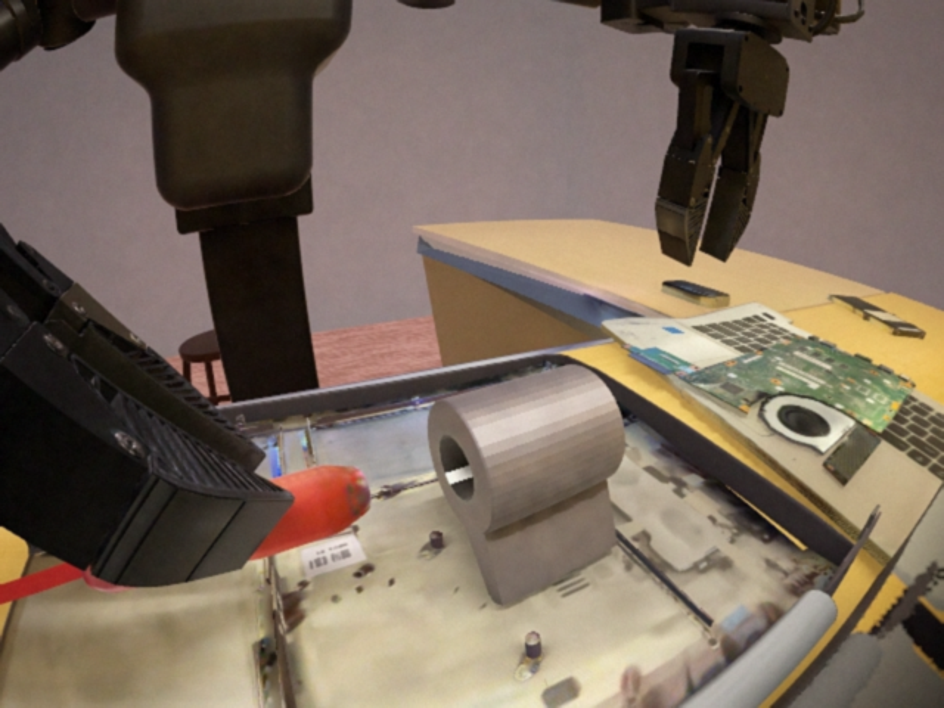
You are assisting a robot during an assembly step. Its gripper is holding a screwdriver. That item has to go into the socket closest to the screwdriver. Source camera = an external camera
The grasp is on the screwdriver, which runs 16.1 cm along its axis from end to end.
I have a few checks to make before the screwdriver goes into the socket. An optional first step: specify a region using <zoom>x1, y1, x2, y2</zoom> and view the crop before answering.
<zoom>290, 290, 580, 580</zoom>
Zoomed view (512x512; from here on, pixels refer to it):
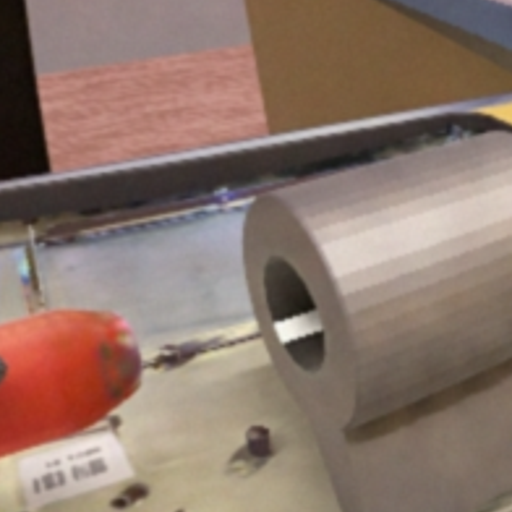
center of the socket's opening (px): [292, 315]
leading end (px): [129, 345]
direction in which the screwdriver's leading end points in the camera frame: [0.78, -0.19, 0.60]
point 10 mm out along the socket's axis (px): [243, 331]
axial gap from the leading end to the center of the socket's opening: 30.6 mm
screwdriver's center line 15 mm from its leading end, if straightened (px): [47, 368]
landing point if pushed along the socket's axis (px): [287, 297]

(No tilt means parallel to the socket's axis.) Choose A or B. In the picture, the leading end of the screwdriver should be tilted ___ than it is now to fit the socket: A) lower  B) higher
A

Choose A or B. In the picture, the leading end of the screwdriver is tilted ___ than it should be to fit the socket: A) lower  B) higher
B

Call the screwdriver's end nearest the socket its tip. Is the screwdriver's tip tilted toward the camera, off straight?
No.

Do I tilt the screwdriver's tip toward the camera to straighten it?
Yes.
